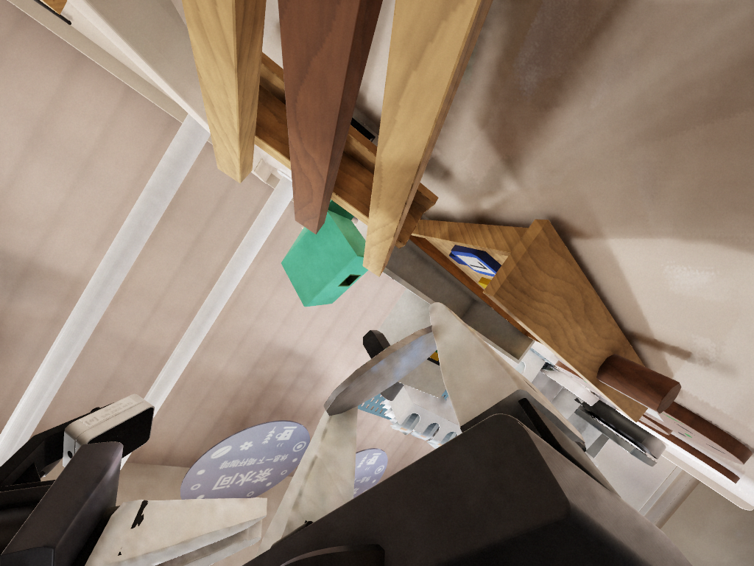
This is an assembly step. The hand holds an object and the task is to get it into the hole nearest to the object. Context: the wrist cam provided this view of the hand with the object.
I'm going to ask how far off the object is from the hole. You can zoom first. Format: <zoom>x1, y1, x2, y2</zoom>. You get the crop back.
<zoom>280, 240, 420, 380</zoom>
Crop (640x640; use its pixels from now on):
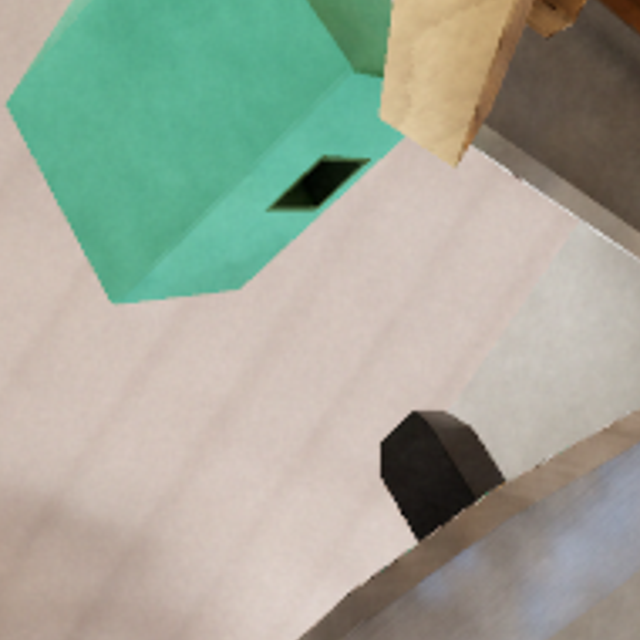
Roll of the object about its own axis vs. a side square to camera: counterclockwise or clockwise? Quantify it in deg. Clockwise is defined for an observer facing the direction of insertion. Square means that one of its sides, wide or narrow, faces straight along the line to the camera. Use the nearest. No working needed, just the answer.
counterclockwise, 29°
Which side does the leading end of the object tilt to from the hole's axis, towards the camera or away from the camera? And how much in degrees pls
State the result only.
away, 13°
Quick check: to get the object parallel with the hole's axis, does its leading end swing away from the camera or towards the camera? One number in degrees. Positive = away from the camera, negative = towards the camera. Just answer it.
-13
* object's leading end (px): [411, 425]
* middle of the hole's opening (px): [319, 184]
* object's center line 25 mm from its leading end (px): [516, 597]
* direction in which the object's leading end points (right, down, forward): [-0.51, -0.70, 0.50]
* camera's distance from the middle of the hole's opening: 14.3 cm
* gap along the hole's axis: 35.4 mm
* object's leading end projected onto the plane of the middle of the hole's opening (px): [278, 209]
